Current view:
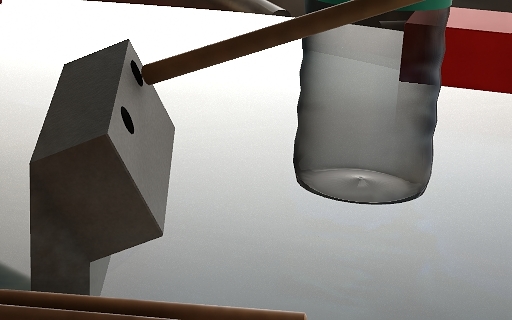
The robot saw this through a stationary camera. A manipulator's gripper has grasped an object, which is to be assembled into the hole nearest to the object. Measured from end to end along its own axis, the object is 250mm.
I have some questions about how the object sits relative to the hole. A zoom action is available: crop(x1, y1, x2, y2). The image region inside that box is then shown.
crop(90, 10, 210, 130)
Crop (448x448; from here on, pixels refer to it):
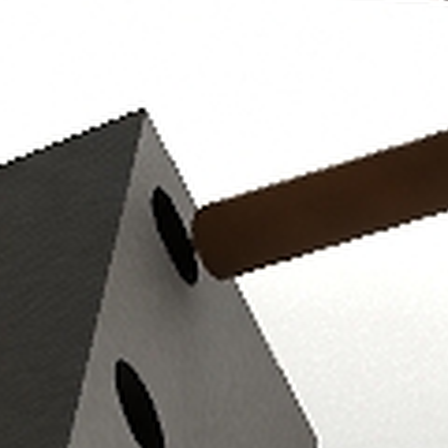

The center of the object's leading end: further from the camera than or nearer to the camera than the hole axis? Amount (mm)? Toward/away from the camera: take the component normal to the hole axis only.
1 mm nearer

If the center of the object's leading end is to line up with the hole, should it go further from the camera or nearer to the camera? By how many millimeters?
1 mm further

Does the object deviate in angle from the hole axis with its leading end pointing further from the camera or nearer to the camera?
Further

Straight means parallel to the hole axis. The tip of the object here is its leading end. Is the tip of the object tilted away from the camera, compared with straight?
Yes

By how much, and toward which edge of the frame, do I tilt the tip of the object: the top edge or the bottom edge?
4° toward the bottom edge

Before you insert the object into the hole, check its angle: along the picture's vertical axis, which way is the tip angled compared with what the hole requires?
Up

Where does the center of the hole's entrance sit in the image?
[175, 236]

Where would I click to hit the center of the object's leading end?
[204, 245]

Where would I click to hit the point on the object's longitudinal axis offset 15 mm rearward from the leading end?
[348, 200]

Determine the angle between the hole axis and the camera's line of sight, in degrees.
75

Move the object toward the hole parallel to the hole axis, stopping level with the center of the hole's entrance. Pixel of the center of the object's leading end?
[180, 254]

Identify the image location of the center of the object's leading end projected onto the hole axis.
[199, 227]

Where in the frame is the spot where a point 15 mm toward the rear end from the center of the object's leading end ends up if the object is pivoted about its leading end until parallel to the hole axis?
[351, 187]
